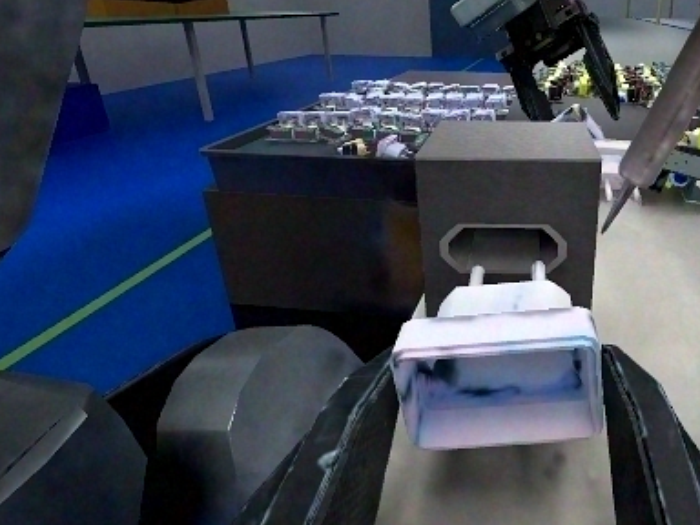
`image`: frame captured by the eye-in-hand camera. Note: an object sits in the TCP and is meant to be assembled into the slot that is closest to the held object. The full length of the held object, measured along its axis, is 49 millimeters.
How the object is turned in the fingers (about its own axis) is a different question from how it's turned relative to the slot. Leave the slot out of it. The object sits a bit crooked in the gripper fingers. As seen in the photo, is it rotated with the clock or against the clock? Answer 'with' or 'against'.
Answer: against

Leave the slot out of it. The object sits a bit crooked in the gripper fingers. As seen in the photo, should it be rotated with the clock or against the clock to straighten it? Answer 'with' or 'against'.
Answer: with

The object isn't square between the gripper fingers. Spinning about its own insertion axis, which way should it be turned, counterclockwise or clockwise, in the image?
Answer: clockwise

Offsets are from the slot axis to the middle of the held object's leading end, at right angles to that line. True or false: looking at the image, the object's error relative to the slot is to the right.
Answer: True
